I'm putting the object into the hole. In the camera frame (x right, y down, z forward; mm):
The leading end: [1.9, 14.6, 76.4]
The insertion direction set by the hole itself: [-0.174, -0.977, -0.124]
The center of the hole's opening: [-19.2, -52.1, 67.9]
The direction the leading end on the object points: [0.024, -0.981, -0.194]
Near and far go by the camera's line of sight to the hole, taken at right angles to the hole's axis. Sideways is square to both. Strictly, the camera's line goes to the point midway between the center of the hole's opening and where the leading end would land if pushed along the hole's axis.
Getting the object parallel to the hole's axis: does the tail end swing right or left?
right

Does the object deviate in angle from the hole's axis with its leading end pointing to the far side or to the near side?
near side

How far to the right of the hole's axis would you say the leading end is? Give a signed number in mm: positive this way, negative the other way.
9.1
